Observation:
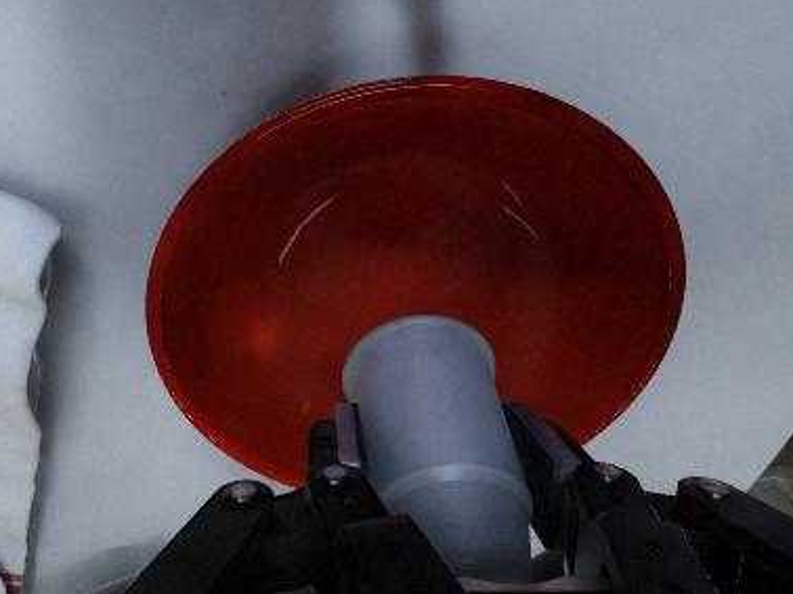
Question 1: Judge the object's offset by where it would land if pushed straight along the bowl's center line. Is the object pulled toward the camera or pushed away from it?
pushed
